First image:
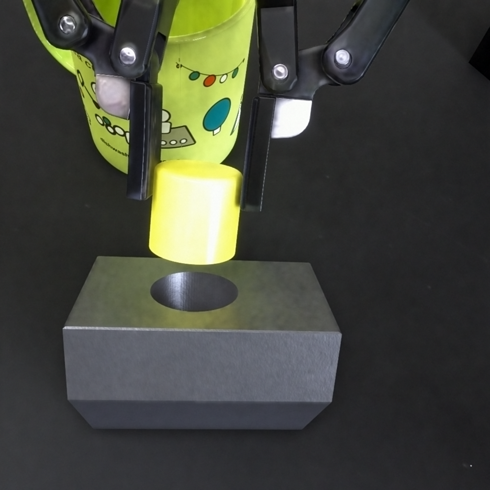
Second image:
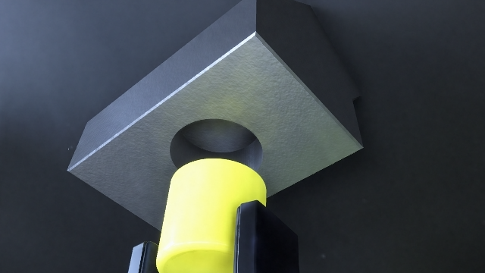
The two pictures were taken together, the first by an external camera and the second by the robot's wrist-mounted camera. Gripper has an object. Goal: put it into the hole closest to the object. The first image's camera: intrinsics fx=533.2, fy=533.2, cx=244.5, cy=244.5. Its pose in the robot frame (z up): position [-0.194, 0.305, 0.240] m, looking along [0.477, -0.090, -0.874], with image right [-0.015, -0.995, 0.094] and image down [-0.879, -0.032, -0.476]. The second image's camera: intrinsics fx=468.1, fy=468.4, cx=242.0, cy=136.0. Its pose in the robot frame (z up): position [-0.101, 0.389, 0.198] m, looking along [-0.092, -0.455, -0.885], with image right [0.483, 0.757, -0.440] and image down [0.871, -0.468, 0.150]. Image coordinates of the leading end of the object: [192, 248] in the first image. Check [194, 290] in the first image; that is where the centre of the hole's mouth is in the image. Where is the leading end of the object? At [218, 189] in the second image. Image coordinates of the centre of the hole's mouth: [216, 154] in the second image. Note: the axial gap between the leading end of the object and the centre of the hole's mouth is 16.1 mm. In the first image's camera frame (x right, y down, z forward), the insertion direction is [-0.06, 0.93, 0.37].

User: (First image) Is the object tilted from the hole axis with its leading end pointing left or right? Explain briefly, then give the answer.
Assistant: Leading end at [192, 248]
20 mm back along its center line: [197, 194]
If it were straight, that would be at [193, 195]
The difference has a component of 3.3 px right
At about 2.9 px/mm, that's 3.3 / 2.9 = 1.1 mm
Its tail end leans asin(1.1 / 20) = 3° that way, so its leading end points left
Answer: Left
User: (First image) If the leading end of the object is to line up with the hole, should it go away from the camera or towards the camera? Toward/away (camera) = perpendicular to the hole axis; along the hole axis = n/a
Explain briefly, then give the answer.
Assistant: The first image: leading end at [192, 248], hole at [194, 290]
The second image: leading end at [218, 189], hole at [216, 154]
Let g be the gap along the axis, d the offset away from the first image's camera, and s the offset to the right in the first image
s ≈ -1.3 mm
In the first image it looks 14.9 mm out along the axis: 0.89 g + 0.45 d = 14.9
In the second image it looks 1.8 mm across the axis (right is positive): 0.74 d - 0.68 s = 1.8
Solving: g = 16.1 mm, d = 1.2 mm
Answer: Towards
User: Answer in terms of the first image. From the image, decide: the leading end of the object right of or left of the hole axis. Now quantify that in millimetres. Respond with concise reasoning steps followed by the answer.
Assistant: Leading end at [192, 248], hole at [194, 290]
Gap along the axis ≈ 16.1 mm
Pushed straight in, it lands at [191, 288]
Its miss has a component of 3.4 px left
Scale that way ≈ 2.72 px/mm
Offset = 3.4 / 2.72 = 1.2 mm
Answer: Left, 1.2 mm
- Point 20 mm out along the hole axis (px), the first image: [196, 239]
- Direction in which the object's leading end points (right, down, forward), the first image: [-0.12, 0.94, 0.33]
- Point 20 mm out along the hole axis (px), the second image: [211, 198]
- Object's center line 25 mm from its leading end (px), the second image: [211, 259]
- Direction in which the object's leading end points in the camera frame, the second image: [0.05, -0.72, 0.69]
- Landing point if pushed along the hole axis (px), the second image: [221, 154]
